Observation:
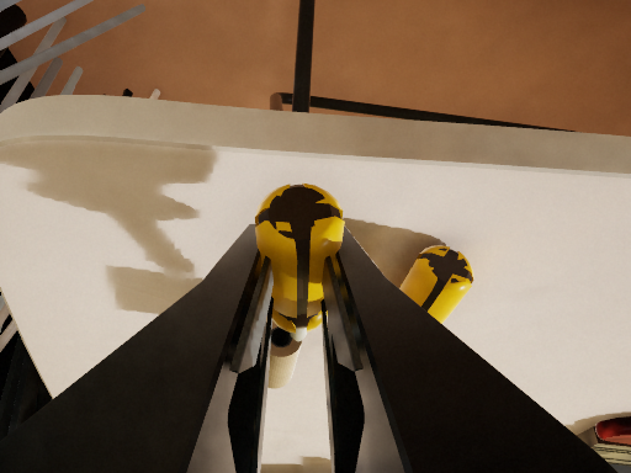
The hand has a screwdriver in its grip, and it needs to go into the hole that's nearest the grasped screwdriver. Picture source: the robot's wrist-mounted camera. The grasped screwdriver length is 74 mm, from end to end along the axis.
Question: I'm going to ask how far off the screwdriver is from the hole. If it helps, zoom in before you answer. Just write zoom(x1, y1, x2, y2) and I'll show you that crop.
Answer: zoom(220, 230, 350, 360)
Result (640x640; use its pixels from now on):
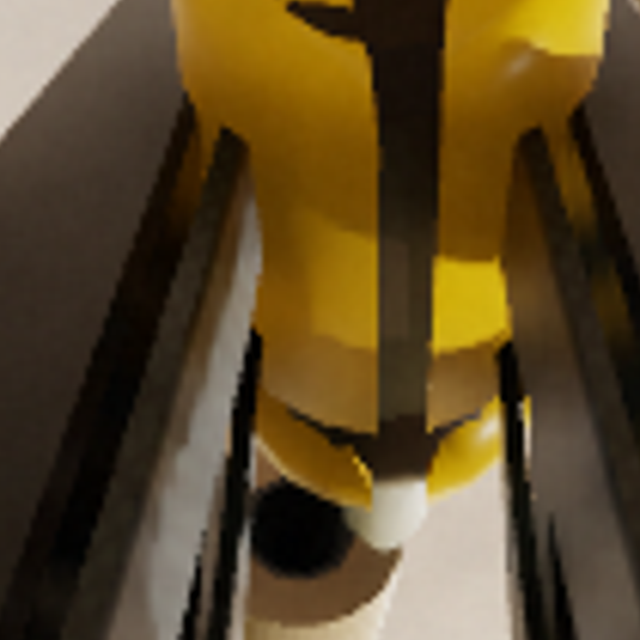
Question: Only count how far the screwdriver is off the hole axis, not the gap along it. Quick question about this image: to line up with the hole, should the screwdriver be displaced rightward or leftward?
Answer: It should be displaced leftward.
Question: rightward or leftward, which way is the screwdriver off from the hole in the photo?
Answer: rightward
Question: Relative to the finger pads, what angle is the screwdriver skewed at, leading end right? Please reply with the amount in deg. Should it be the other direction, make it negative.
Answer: 0
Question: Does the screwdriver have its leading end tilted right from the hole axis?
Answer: Yes
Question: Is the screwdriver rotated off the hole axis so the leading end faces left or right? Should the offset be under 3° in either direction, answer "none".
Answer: Right
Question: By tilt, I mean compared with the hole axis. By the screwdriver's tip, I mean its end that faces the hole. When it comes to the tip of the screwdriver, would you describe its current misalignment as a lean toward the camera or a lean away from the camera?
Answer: Away
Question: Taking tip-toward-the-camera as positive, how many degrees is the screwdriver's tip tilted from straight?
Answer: -11 degrees
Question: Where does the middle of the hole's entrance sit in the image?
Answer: x=298, y=527
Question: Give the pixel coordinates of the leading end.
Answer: x=384, y=526
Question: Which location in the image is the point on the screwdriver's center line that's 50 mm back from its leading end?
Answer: x=386, y=188
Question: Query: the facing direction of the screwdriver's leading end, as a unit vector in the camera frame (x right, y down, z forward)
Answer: [-0.03, 0.50, 0.87]
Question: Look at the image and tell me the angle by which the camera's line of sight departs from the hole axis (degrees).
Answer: 28°
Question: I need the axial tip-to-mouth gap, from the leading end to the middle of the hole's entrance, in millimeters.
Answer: 1 mm
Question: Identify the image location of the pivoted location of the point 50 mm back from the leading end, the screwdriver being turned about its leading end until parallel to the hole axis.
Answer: x=515, y=48
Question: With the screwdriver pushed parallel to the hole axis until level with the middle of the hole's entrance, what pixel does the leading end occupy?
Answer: x=382, y=535
